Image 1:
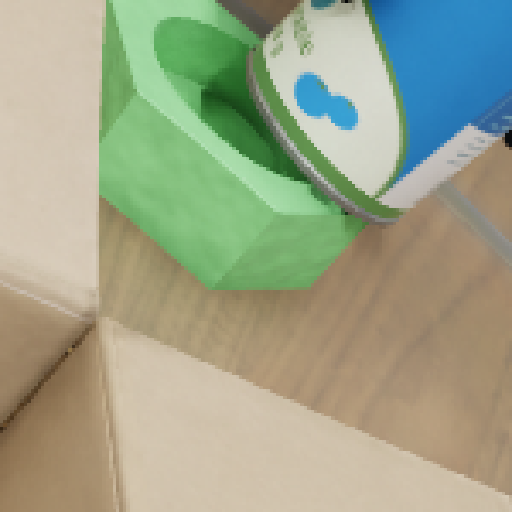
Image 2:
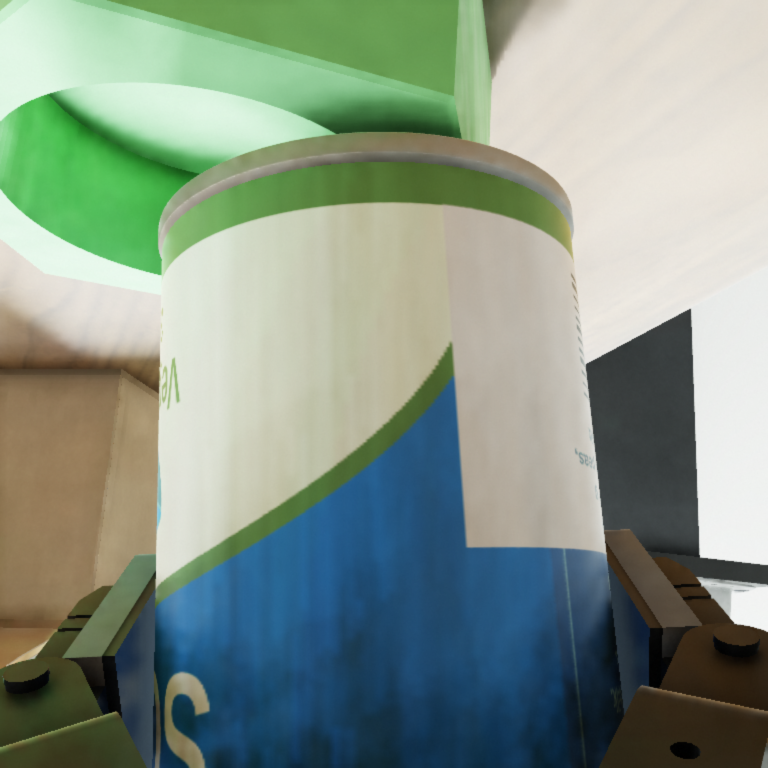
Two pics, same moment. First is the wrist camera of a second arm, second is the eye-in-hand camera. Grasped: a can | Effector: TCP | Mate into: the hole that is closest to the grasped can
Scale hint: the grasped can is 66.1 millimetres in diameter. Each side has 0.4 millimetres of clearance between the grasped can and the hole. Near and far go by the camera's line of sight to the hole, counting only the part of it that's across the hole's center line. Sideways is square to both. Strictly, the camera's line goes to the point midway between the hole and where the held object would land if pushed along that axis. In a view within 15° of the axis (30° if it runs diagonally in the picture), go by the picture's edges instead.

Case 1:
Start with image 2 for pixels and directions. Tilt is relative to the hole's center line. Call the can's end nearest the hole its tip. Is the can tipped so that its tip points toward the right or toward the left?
Its tip points toward the left.
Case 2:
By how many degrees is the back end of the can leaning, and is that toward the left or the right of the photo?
7°, toward the right.
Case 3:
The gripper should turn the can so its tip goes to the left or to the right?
So the tip goes to the right.
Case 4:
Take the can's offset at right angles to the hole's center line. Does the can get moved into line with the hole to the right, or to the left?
left
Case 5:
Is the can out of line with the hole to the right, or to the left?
right
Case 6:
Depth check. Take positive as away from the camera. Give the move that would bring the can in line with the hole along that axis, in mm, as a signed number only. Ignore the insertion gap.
+5
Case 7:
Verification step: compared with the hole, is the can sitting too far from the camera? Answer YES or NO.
NO
